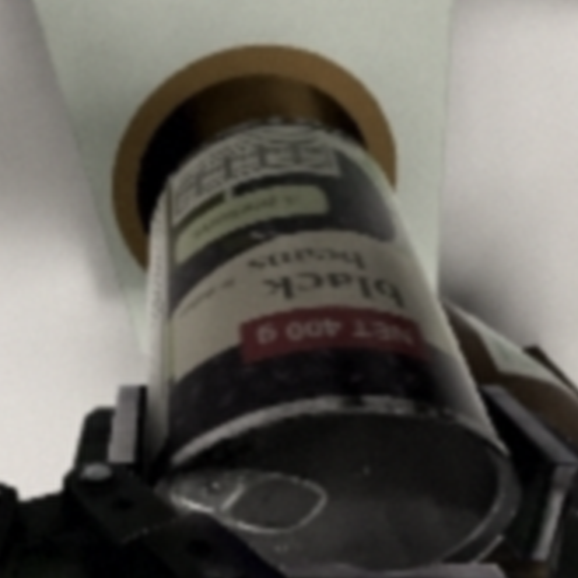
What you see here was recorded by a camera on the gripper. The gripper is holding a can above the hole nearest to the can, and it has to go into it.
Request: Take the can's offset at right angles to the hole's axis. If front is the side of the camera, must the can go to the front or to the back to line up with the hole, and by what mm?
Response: To the front, 4 mm.
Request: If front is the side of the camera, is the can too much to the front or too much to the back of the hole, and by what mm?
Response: Too much to the back, 4 mm.
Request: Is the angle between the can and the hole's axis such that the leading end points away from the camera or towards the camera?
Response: towards
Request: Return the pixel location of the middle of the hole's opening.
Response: (252, 196)
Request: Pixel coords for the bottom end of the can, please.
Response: (269, 230)
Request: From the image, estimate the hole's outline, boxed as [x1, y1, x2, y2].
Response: [136, 74, 371, 293]
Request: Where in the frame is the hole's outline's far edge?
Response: (269, 291)
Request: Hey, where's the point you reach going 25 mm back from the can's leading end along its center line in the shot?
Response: (278, 280)
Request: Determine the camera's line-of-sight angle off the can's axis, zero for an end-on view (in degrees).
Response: 35
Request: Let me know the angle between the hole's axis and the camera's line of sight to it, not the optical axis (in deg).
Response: 27
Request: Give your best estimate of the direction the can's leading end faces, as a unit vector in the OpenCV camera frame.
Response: [-0.01, -0.73, 0.68]
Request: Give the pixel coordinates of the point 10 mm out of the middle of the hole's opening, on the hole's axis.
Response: (254, 211)
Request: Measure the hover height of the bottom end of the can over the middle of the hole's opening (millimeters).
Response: 16
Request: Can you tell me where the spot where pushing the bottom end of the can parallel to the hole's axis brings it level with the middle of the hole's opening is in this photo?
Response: (264, 205)
